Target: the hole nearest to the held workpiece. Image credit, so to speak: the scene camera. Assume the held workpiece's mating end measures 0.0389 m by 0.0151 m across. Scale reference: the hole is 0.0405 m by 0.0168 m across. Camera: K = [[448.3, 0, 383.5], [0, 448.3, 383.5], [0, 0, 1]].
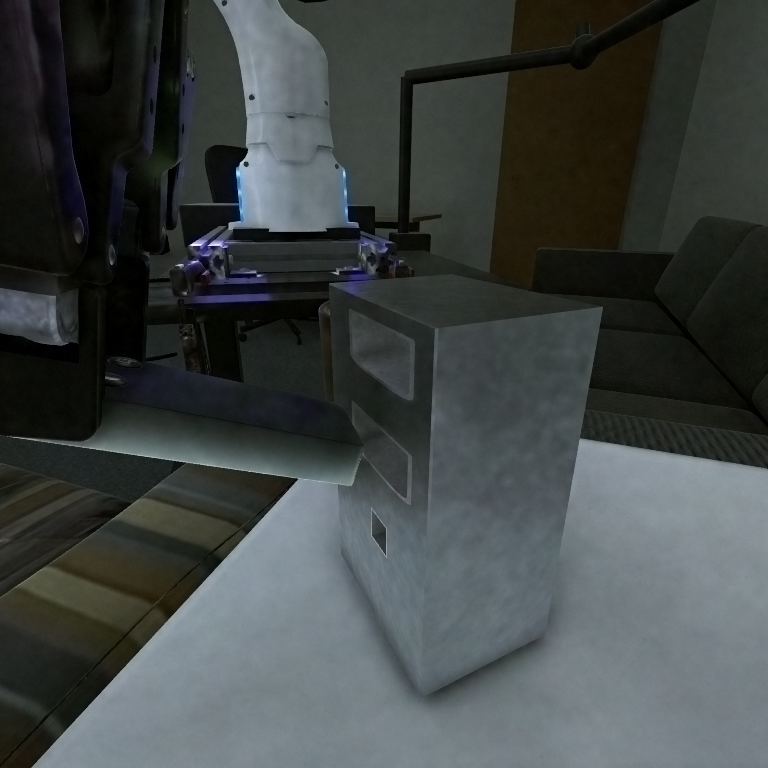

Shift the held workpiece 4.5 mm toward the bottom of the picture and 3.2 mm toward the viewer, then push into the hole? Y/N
No. Tilt the held workpiece's rear end 22° toward the bottom of the picture, pivoting on its leading end. Roll it 2° clockwise, as seen from its rear end. Then make that move, and slide it straight in.
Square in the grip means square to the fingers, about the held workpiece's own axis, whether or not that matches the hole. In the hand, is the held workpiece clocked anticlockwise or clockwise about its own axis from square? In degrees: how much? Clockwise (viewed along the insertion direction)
Anticlockwise, 6°
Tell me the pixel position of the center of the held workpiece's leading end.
[346, 442]
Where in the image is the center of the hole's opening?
[378, 449]
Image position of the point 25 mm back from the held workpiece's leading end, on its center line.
[271, 429]
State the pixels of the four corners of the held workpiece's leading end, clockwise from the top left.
[341, 403], [366, 446], [352, 491], [331, 440]
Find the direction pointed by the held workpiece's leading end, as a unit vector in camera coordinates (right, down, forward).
[0.92, 0.21, 0.34]
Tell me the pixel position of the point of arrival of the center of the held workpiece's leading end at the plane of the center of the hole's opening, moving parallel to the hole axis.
[371, 437]
